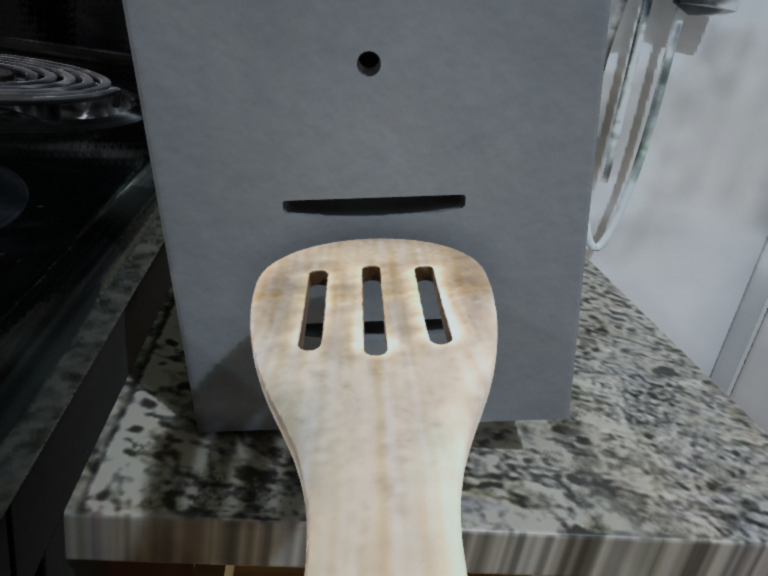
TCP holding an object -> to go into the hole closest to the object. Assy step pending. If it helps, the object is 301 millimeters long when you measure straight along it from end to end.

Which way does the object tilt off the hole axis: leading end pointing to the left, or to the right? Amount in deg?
Left, 0.8°
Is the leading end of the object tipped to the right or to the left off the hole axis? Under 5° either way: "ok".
ok
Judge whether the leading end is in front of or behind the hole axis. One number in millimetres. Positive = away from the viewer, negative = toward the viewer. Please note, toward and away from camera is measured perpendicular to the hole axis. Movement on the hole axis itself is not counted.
+6.6
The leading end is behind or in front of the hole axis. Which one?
Behind
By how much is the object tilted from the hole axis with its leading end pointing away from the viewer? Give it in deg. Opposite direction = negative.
+1.4
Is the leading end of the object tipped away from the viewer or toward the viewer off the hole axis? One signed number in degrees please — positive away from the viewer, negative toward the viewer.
+1.4
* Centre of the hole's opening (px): (374, 208)
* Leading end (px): (370, 243)
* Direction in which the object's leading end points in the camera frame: [-0.03, -0.38, 0.92]
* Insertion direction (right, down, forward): [-0.02, -0.40, 0.91]
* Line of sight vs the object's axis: 18.6°
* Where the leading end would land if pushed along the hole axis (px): (370, 228)
